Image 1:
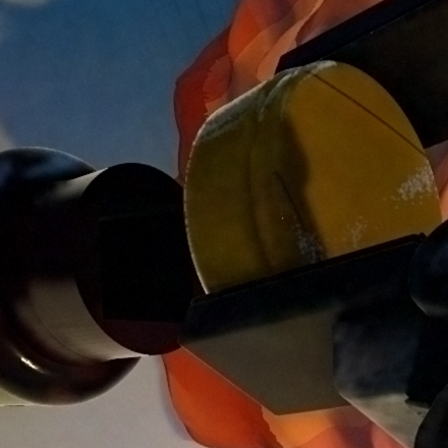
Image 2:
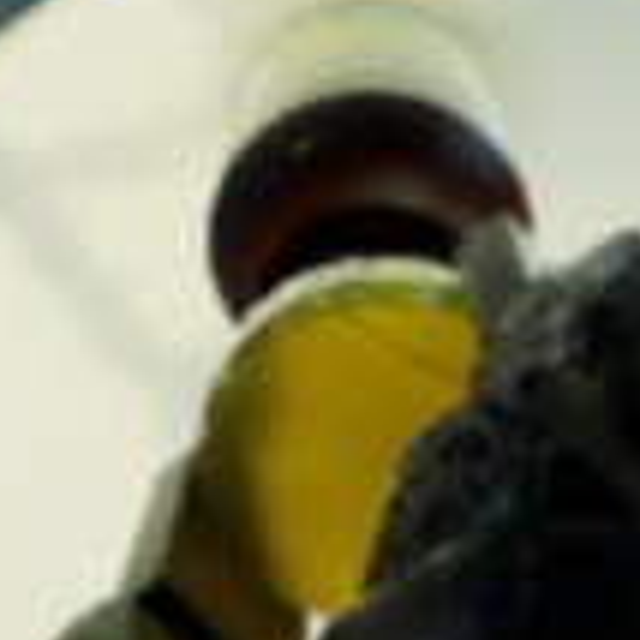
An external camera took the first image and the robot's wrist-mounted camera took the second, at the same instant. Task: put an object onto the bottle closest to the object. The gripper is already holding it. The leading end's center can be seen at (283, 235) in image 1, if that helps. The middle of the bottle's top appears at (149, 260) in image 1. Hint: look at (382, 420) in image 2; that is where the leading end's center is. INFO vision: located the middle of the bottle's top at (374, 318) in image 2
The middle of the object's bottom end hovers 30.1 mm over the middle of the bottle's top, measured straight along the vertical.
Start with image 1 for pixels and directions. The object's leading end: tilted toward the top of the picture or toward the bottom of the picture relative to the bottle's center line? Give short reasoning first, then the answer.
Leading end at (283, 235)
10 mm back along its center line: (336, 217)
If it were straight, that would be at (337, 224)
The difference has a component of 7.1 px toward the top of the picture
At about 7.27 px/mm, that's 7.1 / 7.27 = 1.0 mm
Its back end leans asin(1.0 / 10) = 6° that way, so its leading end points toward the bottom of the picture
=> Down

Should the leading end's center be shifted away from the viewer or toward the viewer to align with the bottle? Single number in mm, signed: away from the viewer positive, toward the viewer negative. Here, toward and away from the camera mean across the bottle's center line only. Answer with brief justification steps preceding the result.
Image 1: leading end at (283, 235), bottle at (149, 260)
Image 2: leading end at (382, 420), bottle at (374, 318)
Let g be the gap along the axis, d the offset away from image 1's camera, and s the offset downward in image 1
s ≈ 0.2 mm
In image 1 it looks 20.4 mm out along the axis: 0.67 g + 0.74 d = 20.4
In image 2 it looks 0.4 mm across the axis (right is positive): 0.99 d - 0.15 s = 0.4
Solving: g = 30.0 mm, d = 0.4 mm
=> -0.4
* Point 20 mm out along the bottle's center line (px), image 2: (377, 381)
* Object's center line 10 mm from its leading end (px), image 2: (385, 452)
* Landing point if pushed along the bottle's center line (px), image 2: (377, 320)
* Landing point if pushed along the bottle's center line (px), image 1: (151, 261)
